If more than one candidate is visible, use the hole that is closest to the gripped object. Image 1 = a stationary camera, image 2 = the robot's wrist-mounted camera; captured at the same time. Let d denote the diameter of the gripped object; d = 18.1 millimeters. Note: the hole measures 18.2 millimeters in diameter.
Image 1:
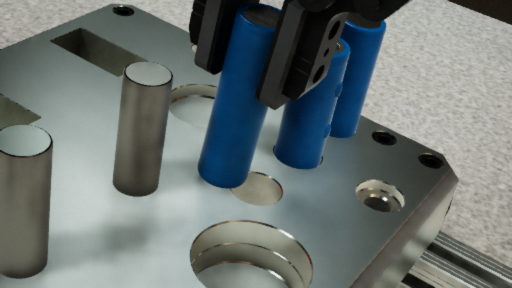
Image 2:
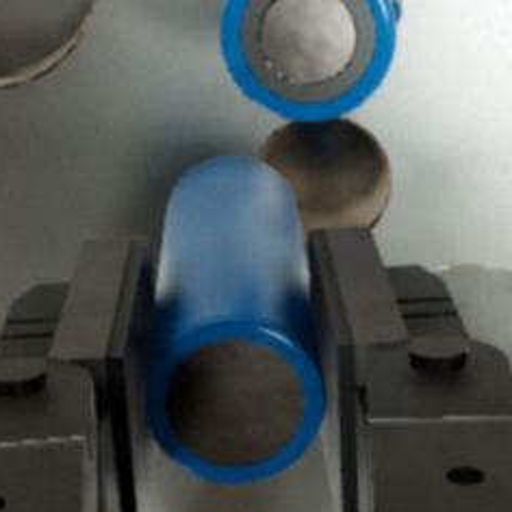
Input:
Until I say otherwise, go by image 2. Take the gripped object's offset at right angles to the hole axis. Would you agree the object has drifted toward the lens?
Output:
No
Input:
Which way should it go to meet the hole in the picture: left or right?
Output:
Right
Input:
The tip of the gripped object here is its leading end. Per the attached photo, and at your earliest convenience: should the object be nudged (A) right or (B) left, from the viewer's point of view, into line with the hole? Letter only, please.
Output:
A
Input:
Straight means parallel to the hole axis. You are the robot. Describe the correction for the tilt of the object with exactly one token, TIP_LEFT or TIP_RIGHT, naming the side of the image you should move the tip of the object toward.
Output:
TIP_RIGHT
